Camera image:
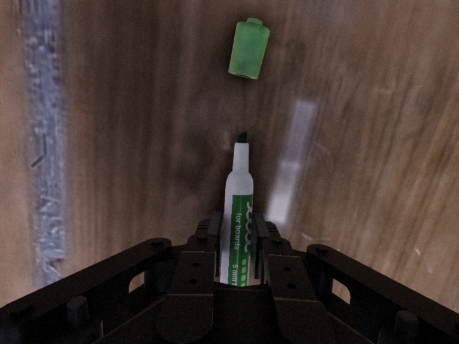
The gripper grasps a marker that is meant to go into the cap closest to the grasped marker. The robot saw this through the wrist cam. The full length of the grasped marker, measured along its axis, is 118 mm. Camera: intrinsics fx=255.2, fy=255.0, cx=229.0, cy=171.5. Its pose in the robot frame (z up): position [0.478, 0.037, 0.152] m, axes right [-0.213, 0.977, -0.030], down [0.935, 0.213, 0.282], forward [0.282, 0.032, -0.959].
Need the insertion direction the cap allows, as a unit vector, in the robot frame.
[-1.00, 0.00, -0.01]

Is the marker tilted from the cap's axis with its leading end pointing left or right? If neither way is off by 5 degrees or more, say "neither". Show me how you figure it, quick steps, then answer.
Leading end at (244, 131)
50 mm back along its center line: (239, 216)
If it were straight, that would be at (225, 210)
The difference has a component of 14.2 px right
At about 1.66 px/mm, that's 14.2 / 1.66 = 8.6 mm
Its rear end leans asin(8.6 / 50) = 10° that way, so its leading end points left
=> Left

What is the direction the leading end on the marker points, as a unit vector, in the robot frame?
[-0.98, -0.17, -0.14]

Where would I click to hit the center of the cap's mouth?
(242, 75)

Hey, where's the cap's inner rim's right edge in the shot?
(251, 77)

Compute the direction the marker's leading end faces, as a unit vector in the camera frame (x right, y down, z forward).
[0.05, -0.99, -0.15]

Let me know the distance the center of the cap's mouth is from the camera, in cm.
14.3 cm

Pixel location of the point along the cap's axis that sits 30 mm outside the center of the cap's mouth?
(230, 131)

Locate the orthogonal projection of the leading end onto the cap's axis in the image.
(231, 128)

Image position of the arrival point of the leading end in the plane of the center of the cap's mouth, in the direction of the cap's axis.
(256, 78)
